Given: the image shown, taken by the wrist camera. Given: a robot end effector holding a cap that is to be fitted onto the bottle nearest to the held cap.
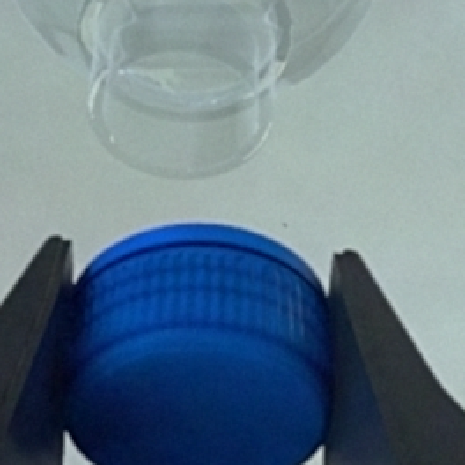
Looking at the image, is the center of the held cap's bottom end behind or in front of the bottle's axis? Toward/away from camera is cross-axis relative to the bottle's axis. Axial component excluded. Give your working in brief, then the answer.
Leading end at (198, 318), bottle at (180, 115)
Gap along the axis ≈ 34.7 mm
Pushed straight on, it lands at (207, 121)
Its miss has a component of 4.5 px away from the viewer
Scale that way ≈ 5.26 px/mm
Offset = 4.5 / 5.26 = 0.9 mm
So: Behind
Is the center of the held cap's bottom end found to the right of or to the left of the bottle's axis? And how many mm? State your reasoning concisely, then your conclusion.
Leading end at (198, 318), bottle at (180, 115)
Gap along the axis ≈ 34.7 mm
Pushed straight on, it lands at (207, 121)
Its miss has a component of 27.3 px to the right
Scale that way ≈ 7.05 px/mm
Offset = 27.3 / 7.05 = 3.9 mm
So: Right, 3.9 mm
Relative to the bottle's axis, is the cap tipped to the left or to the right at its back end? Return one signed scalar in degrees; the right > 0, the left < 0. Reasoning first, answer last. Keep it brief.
Leading end at (198, 318)
10 mm back along its center line: (198, 382)
If it were straight, that would be at (195, 387)
The difference has a component of 2.1 px to the right
At about 8.58 px/mm, that's 2.1 / 8.58 = 0.2 mm
Its back end leans asin(0.2 / 10) = 1° that way, so its leading end points to the left
So: +1
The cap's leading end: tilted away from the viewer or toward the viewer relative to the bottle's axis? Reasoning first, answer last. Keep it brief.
If it were straight, the cap would be seen about 54° from end-on
It's seen about 48° from end-on
Its back end leans 54 - 48 = 6° toward the viewer, so its leading end points away from the viewer
So: Away
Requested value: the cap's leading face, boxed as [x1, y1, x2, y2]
[68, 221, 329, 398]
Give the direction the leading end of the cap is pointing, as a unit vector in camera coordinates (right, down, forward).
[0.00, -0.74, 0.67]
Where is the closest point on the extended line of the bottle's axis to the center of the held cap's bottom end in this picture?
(167, 312)
